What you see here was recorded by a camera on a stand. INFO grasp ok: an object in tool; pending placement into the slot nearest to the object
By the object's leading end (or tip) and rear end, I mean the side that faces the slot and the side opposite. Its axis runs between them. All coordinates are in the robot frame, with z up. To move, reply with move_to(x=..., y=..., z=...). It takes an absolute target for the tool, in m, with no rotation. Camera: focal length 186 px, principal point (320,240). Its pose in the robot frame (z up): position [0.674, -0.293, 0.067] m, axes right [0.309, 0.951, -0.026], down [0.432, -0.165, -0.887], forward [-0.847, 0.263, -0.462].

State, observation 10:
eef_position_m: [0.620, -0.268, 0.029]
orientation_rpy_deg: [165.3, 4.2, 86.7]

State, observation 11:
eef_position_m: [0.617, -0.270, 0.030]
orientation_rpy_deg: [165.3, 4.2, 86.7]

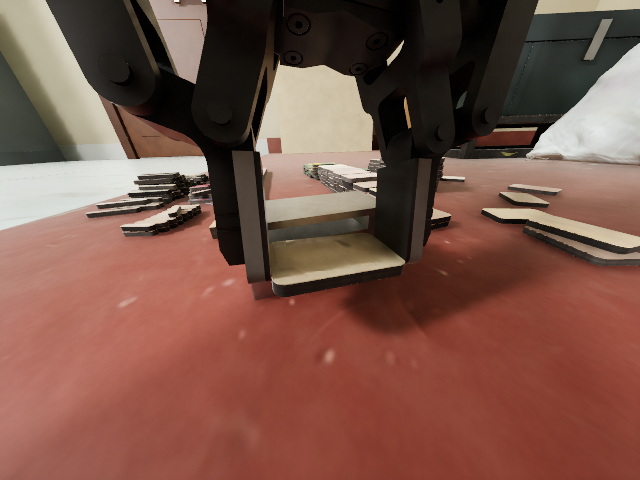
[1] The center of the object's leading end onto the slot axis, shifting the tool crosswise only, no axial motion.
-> move_to(x=0.617, y=-0.270, z=0.035)
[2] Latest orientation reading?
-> [165.3, 4.2, 86.7]
